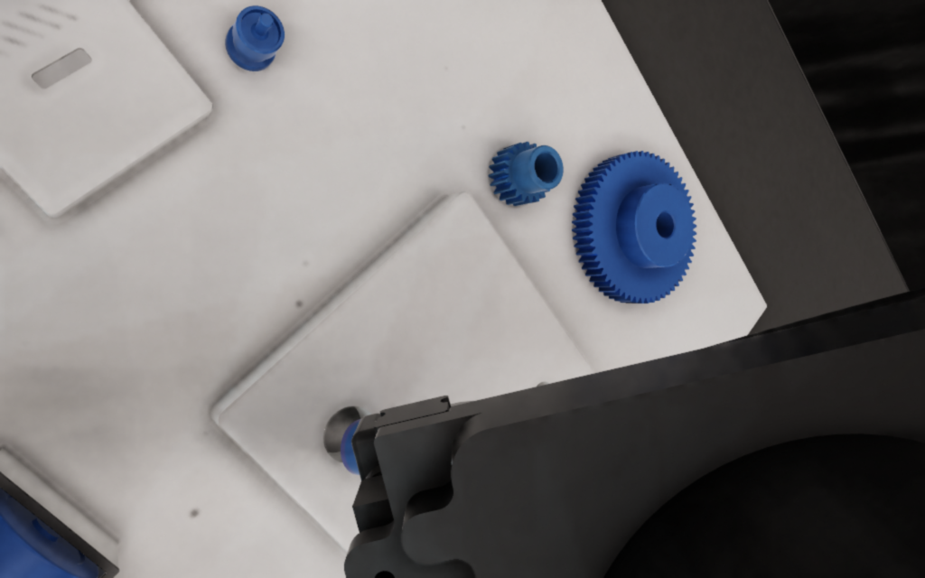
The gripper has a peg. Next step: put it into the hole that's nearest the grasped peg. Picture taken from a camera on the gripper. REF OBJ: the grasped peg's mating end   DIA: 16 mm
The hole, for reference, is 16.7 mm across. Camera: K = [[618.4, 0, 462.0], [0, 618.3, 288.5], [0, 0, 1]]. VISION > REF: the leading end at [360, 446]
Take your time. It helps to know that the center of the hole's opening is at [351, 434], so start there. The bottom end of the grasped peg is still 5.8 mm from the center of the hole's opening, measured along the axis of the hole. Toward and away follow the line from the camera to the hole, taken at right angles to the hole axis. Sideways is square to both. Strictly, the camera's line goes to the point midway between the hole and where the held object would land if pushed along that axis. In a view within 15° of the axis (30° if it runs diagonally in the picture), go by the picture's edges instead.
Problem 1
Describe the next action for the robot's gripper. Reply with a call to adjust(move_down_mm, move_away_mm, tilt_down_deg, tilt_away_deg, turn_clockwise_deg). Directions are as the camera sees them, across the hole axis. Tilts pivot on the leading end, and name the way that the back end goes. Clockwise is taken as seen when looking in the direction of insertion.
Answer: adjust(-1.7, -2.0, 16, -15, 0)
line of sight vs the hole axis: 24°
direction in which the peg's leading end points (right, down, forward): [-0.78, 0.10, 0.62]
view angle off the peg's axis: 42°
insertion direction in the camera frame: [-0.51, 0.01, 0.86]
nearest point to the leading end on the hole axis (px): [358, 438]
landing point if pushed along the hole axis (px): [353, 442]
